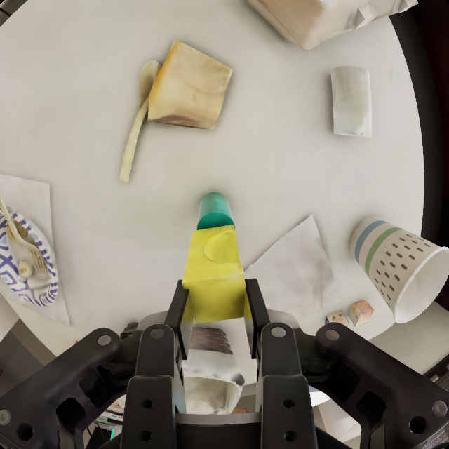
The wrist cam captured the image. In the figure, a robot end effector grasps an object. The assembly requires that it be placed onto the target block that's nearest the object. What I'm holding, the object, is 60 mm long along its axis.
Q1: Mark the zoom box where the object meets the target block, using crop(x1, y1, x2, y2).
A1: crop(140, 200, 270, 330)
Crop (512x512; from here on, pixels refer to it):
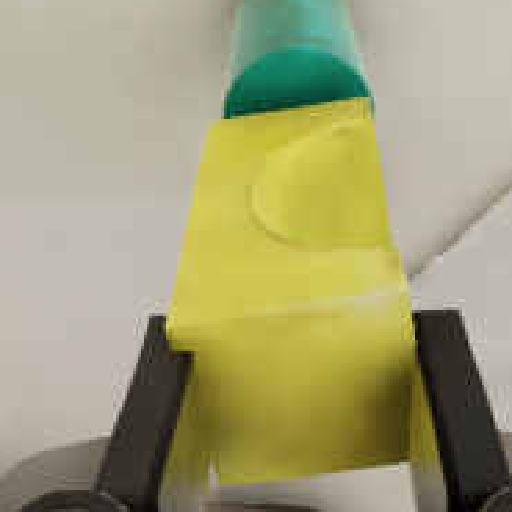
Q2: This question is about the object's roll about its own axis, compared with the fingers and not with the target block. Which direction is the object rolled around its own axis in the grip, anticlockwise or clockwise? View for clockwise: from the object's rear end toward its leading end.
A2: Anticlockwise
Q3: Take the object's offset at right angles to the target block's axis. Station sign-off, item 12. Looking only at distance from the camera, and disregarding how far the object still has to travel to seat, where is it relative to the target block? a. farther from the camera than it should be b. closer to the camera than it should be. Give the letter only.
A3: a
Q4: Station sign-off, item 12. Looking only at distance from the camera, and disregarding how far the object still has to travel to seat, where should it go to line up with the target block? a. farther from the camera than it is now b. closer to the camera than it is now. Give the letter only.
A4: b
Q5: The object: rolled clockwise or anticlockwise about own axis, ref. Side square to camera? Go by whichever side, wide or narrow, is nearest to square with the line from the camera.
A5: Anticlockwise
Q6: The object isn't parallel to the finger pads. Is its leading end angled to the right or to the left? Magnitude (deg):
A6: Left, 1°
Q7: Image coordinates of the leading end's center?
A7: (302, 179)
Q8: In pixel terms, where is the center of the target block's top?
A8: (299, 121)
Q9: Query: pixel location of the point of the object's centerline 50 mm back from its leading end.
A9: (305, 350)
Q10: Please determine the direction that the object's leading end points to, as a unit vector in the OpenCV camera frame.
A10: [-0.04, -0.38, 0.92]
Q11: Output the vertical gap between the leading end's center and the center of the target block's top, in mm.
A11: 3.0 mm
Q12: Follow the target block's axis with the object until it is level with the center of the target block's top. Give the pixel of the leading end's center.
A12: (301, 171)
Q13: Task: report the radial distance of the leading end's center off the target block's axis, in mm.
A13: 10.4 mm
